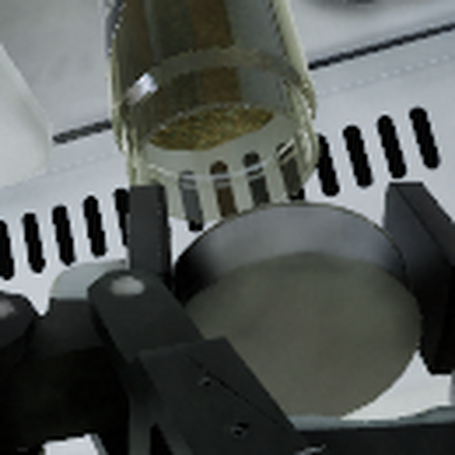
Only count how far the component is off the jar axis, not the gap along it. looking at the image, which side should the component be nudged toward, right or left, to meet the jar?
left
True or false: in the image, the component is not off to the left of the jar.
True
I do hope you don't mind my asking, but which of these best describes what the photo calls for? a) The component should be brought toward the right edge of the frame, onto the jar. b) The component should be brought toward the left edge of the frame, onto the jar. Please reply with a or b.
b
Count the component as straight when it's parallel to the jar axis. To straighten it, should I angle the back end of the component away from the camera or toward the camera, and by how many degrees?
Away from the camera, 18 degrees
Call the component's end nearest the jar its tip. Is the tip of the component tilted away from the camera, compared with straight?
Yes
